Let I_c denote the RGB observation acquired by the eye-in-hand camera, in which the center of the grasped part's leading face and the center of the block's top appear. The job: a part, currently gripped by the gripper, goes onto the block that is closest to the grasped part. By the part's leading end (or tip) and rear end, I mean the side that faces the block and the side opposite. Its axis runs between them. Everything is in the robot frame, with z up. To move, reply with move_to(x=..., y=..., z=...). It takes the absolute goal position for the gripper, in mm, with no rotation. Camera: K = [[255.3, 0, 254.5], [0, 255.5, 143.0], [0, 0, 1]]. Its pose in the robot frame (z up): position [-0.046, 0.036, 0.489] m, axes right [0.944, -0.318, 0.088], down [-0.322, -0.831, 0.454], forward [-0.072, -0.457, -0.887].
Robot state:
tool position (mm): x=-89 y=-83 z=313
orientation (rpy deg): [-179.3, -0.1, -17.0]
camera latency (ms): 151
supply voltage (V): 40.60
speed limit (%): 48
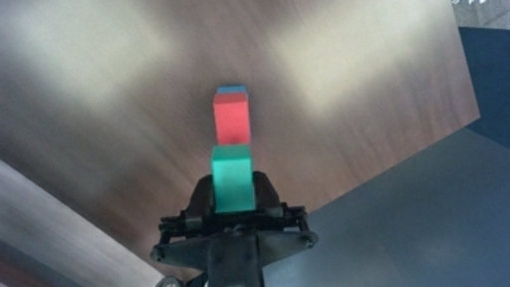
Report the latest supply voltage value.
40.60 V
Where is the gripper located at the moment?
x=-89 y=-83 z=313
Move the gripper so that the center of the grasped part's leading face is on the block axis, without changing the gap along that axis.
move_to(x=-78, y=-54, z=313)
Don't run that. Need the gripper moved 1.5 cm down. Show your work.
Now at x=-89 y=-83 z=313
Move by x=0 y=0 z=-15
x: -89 + 0 = -89
y: -83 + 0 = -83
z: 313 - 15 = 298
Final answer: move_to(x=-89, y=-83, z=298)
